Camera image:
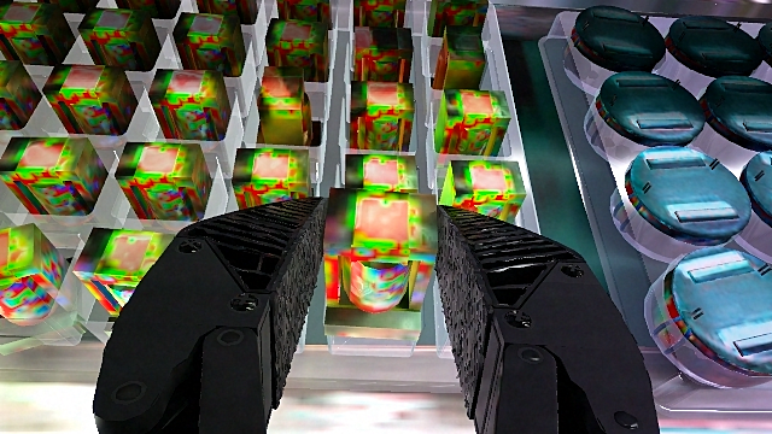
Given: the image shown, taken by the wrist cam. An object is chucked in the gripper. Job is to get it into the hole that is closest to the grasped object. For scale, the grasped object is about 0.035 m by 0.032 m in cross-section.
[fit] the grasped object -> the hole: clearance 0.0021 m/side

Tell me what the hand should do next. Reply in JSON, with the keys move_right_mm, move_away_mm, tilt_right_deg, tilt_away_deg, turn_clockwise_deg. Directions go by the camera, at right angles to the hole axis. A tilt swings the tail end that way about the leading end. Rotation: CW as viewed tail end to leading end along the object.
{"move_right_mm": 0.3, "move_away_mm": 14.9, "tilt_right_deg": 0, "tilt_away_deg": 0, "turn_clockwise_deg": -1}

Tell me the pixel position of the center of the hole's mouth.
[375, 285]

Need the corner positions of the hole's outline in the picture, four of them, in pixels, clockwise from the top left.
[330, 242], [421, 247], [424, 333], [322, 329]

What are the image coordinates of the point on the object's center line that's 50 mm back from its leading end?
[381, 221]

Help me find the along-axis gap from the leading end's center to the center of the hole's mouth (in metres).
0.0185 m

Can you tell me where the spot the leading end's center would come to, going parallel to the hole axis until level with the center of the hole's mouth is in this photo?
[370, 318]
